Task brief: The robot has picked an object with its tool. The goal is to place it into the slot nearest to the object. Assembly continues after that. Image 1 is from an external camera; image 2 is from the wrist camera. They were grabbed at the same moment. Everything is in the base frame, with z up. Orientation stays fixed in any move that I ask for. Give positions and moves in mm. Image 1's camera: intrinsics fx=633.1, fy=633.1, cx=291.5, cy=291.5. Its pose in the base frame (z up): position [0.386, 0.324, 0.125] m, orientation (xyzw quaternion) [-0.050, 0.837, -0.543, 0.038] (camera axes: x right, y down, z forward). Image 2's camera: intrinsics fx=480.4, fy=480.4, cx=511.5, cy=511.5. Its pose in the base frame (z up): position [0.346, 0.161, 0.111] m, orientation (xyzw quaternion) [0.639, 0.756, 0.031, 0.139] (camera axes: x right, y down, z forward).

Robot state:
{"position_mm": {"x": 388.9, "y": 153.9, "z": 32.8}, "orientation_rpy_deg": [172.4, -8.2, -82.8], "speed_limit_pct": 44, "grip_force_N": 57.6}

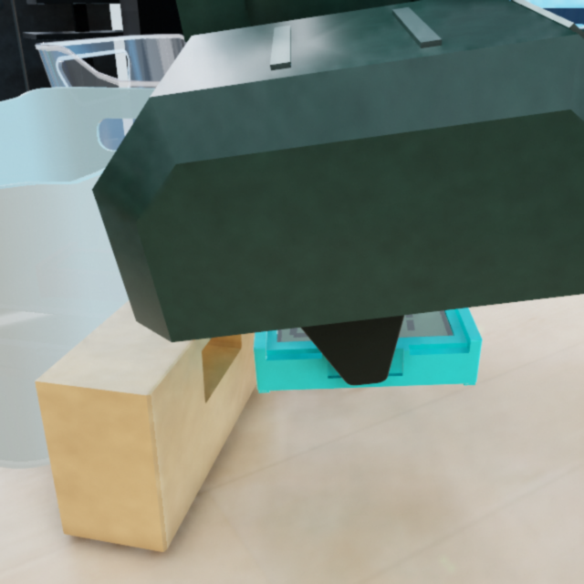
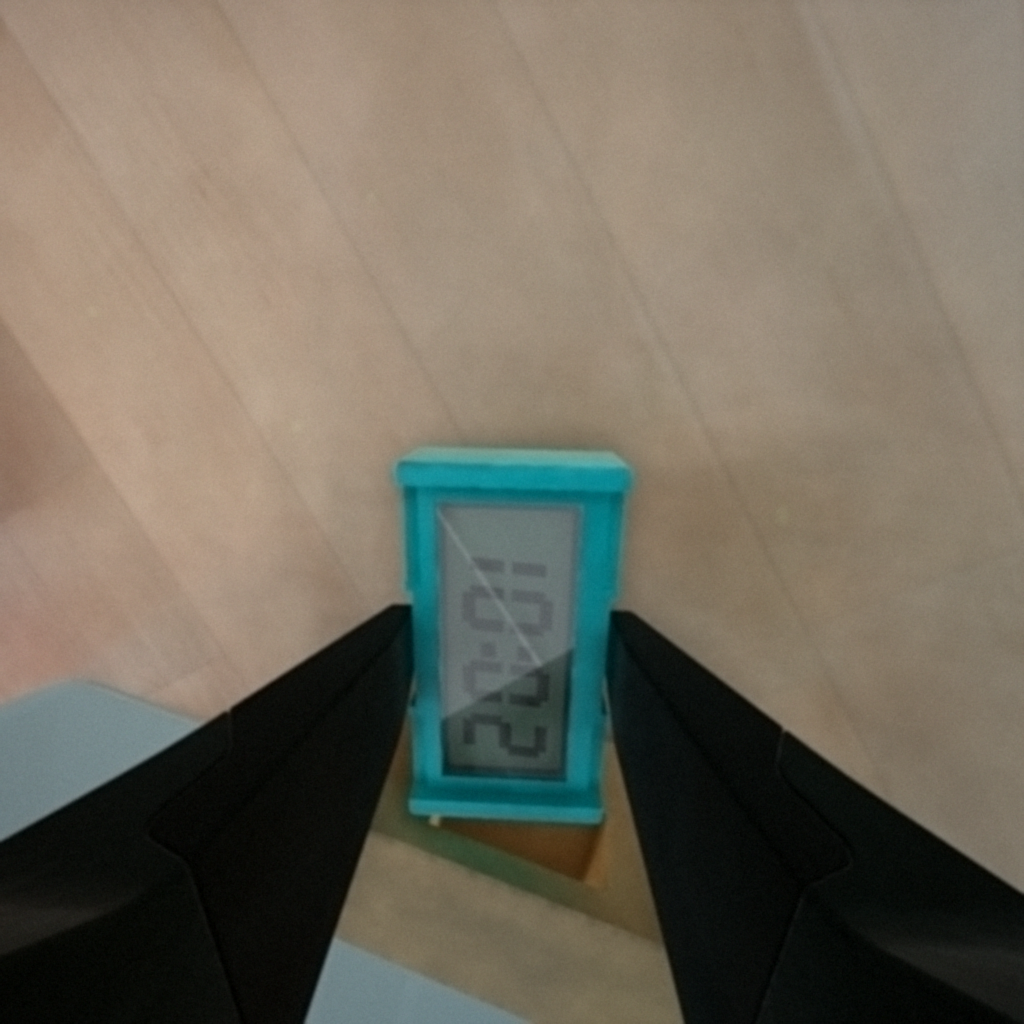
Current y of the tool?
153.9 mm
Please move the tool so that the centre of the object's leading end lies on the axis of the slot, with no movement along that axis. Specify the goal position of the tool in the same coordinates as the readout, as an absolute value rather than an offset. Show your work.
Now at {"x": 388.9, "y": 153.9, "z": 32.8}
Move by {"x": 0.5, "y": 5.2, "z": -2.5}
x: 388.9 + 0.5 = 389.4
y: 153.9 + 5.2 = 159.1
z: 32.8 - 2.5 = 30.3
Answer: {"x": 389.4, "y": 159.1, "z": 30.3}
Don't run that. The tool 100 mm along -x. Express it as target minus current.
{"x": -100.0, "y": 0.0, "z": 0.0}
